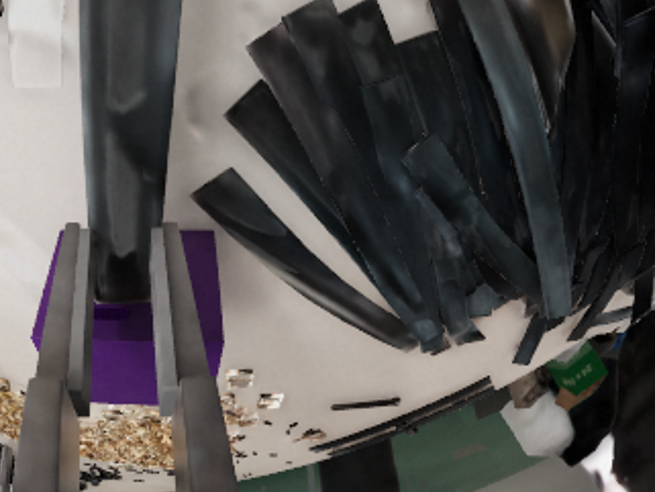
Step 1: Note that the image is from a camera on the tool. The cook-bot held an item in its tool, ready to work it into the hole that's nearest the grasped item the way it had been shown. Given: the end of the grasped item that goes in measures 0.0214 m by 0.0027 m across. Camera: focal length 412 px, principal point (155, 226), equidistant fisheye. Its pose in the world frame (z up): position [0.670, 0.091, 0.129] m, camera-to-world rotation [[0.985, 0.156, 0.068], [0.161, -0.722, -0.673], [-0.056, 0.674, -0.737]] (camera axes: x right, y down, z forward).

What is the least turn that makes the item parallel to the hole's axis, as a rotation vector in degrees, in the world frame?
[0, 0, 5]
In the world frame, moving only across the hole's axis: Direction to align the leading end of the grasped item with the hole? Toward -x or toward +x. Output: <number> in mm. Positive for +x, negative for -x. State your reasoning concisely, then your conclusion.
Move to the right ≈ -10.7 mm, along [0.95, 0.18, -0.27]
Move away from the viewer ≈ 0.4 mm, along [-0.26, -0.05, -0.96]
x: -10.7 × 0.95 + 0.4 × -0.26 = -10.3 mm
Final answer: -10.3
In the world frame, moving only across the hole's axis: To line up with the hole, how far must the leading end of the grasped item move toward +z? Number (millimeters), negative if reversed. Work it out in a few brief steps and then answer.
Move to the right ≈ -10.7 mm, along [0.95, 0.18, -0.27]
Move away from the viewer ≈ 0.4 mm, along [-0.26, -0.05, -0.96]
z: -10.7 × -0.27 + 0.4 × -0.96 = 2.5 mm
Final answer: 2.5
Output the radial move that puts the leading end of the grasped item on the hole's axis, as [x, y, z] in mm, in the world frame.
[-10.2, -2.0, 2.5]
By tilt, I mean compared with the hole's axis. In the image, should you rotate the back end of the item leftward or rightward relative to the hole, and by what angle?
Leftward, 5°
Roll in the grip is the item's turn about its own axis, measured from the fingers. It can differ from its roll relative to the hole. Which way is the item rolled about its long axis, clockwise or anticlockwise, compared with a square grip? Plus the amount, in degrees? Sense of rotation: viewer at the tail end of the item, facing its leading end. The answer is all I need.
anticlockwise, 2°
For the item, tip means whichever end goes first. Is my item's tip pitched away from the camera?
Yes.
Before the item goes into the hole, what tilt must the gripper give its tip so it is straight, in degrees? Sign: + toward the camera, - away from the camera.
+2°
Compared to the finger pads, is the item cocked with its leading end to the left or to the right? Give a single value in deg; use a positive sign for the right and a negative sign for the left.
-1
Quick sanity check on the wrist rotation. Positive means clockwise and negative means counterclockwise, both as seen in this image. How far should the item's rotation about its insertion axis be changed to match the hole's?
7°
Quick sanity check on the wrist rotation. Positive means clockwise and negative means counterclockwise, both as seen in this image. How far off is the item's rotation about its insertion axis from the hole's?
-7°
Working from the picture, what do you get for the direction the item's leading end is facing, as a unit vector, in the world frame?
[0.10, -0.99, -0.01]
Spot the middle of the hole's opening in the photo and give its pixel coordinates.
(96, 313)
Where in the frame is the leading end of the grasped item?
(125, 300)
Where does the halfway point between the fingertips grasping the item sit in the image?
(122, 247)
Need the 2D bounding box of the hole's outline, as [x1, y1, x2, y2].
[64, 306, 129, 320]
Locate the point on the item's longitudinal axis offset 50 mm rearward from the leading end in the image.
(126, 185)
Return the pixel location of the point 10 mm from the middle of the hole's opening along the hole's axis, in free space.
(92, 296)
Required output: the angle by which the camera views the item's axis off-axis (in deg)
37°
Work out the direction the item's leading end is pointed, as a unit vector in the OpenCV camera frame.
[-0.06, 0.73, 0.68]
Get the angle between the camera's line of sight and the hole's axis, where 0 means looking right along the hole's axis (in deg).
37°
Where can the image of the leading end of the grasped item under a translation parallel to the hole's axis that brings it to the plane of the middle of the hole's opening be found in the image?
(126, 309)
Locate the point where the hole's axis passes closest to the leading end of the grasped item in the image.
(94, 305)
